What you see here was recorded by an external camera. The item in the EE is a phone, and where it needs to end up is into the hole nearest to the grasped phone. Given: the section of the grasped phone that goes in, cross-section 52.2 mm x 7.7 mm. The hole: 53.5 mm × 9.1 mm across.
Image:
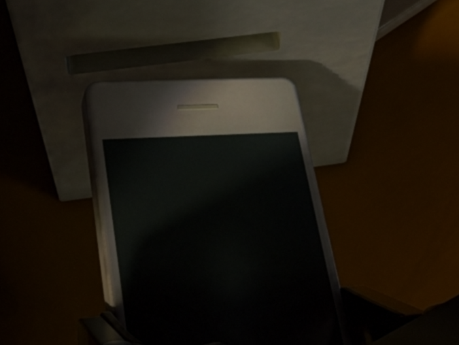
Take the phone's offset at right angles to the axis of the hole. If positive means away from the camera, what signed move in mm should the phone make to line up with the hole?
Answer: +4 mm

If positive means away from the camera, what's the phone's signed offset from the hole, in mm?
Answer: -4 mm

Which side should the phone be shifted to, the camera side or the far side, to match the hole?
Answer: The far side, 4 mm.

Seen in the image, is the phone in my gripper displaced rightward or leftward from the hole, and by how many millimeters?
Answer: Rightward, 2 mm

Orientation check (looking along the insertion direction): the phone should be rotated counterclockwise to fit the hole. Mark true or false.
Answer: True
